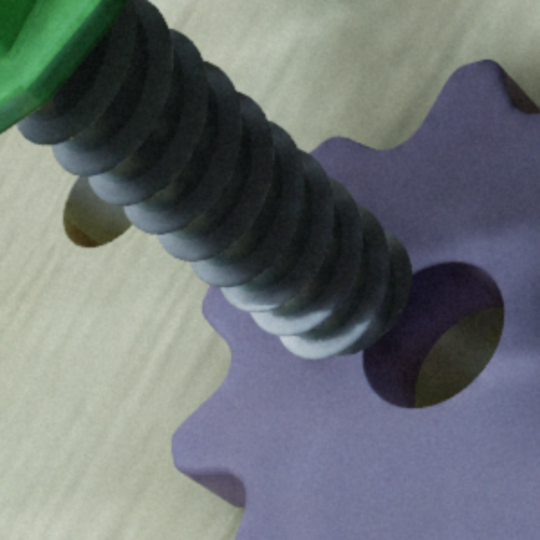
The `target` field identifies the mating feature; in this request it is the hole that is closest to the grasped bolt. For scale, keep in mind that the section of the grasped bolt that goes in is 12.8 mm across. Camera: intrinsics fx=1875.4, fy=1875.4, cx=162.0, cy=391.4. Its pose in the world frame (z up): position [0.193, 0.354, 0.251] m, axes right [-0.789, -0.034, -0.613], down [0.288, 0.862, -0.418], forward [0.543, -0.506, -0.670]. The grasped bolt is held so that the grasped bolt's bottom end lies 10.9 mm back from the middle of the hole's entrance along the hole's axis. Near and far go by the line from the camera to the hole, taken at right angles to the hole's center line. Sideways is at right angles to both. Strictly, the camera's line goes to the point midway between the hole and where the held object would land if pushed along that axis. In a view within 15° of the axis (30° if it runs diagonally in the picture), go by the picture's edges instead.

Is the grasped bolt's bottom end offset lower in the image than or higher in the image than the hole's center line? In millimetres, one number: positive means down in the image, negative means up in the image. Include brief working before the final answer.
Leading end at (353,293), hole at (431,333)
Gap along the axis ≈ 10.9 mm
Pushed straight in, it lands at (425,353)
Its miss has a component of 18.6 px down in the image
Scale that way ≈ 12.27 px/mm
Offset = 18.6 / 12.27 = 1.5 mm
Answer: 1.5

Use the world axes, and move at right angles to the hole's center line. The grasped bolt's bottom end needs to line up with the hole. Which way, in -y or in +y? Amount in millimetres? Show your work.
Move down in the image ≈ -1.5 mm, along [0.78, 0.62, 0.00]
Move away from the camera ≈ 1.0 mm, along [0.62, -0.78, 0.00]
y: -1.5 × 0.62 + 1.0 × -0.78 = -1.7 mm
Answer: -y, 1.7 mm

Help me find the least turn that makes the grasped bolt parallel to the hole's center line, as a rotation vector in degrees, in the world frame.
[1, 2, 0]

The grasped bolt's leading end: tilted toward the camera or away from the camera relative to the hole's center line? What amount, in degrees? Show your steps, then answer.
If it were straight, the grasped bolt would be seen about 45° from end-on
It's seen about 43° from end-on
Its tail end leans 45 - 43 = 2° toward the camera, so its leading end points away from the camera
Answer: Away, 2°

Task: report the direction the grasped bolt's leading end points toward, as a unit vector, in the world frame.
[0.04, -0.02, -1.00]

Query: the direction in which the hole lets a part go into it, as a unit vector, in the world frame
[0.00, 0.00, -1.00]

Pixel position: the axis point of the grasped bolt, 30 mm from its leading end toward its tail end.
(124,90)

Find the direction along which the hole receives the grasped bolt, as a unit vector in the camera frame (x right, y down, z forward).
[0.61, 0.42, 0.67]

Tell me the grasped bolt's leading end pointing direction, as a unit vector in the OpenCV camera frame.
[0.58, 0.41, 0.70]
